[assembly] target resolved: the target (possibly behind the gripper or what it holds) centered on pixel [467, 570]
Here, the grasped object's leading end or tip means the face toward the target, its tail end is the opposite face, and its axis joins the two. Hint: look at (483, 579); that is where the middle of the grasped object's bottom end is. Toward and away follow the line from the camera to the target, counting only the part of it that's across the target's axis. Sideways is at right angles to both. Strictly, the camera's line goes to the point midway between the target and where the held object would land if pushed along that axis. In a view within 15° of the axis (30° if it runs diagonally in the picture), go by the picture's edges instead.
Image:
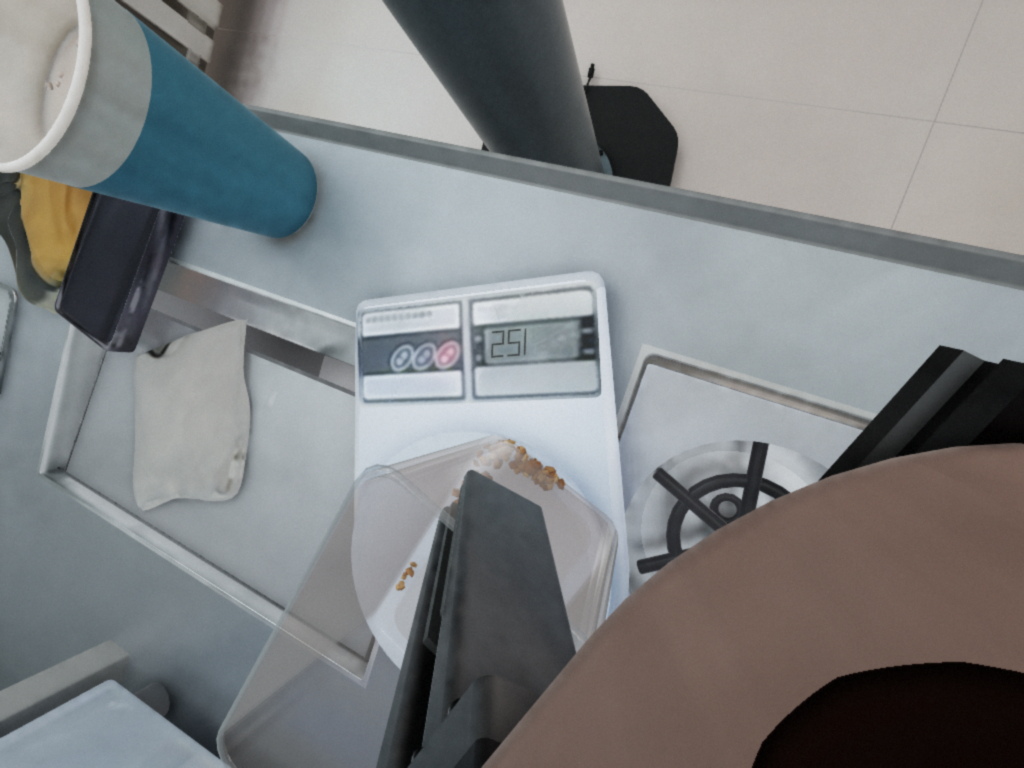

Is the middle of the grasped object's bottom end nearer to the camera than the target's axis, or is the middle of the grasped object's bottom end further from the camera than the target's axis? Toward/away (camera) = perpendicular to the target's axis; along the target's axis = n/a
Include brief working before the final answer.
Leading end at (483, 579), target at (467, 570)
Gap along the axis ≈ 15.1 mm
Pushed straight on, it lands at (495, 566)
Its miss has a component of 23.4 px nearer to the camera
Scale that way ≈ 1.81 px/mm
Offset = 23.4 / 1.81 = 12.9 mm
So: Nearer
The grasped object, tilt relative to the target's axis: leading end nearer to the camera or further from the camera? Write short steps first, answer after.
If it were straight, the grasped object would be seen about 32° from end-on
It's seen about 38° from end-on
Its tail end leans 38 - 32 = 6° further from the camera, so its leading end points nearer to the camera
So: Nearer
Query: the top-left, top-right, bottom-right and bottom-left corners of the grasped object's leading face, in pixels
(495, 423), (629, 528), (473, 721), (372, 618)
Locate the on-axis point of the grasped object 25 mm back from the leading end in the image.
(457, 609)
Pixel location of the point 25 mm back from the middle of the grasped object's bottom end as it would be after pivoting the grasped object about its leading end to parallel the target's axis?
(461, 605)
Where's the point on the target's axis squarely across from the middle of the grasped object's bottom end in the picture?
(454, 583)
